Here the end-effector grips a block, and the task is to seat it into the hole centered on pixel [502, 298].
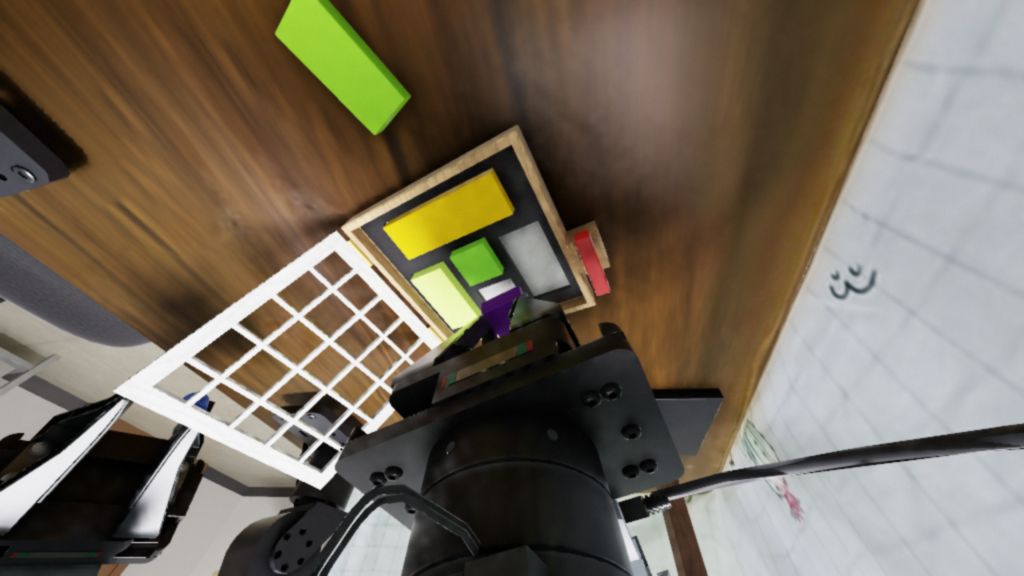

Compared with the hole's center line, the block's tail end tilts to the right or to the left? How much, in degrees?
11° right

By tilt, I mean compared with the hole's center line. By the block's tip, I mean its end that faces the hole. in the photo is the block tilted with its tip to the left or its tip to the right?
left

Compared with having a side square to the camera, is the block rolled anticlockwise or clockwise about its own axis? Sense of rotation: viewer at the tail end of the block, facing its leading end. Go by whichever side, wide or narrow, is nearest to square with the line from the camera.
anticlockwise

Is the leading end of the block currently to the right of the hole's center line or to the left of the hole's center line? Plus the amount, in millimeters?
6.0 mm right

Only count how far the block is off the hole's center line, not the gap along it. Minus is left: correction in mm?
-6.0 mm

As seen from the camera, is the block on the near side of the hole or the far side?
near

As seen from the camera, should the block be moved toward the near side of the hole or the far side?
far
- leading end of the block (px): (509, 308)
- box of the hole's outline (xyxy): [475, 277, 528, 317]
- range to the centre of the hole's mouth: 23.5 cm
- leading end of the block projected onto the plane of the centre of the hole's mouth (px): (513, 279)
